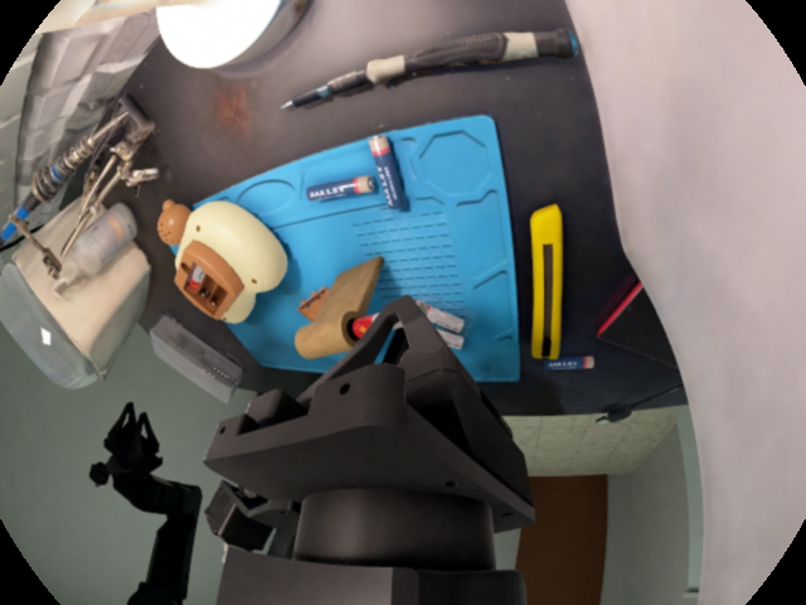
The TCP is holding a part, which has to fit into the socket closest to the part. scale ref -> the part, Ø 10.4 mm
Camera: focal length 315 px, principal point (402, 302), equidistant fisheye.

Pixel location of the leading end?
(357, 329)
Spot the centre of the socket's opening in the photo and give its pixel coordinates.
(355, 329)
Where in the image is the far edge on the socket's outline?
(362, 327)
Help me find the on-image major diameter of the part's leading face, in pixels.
18 px
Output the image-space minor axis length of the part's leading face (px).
12 px
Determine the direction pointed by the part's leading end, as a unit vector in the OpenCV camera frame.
[-0.81, 0.26, 0.53]
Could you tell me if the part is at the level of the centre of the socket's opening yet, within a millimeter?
yes
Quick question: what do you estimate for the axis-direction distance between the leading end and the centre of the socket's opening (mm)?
0 mm
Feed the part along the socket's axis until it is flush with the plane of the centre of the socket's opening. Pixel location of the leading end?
(357, 329)
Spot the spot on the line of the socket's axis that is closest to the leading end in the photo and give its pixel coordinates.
(355, 329)
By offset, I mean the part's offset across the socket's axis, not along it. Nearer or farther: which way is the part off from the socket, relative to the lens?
Farther
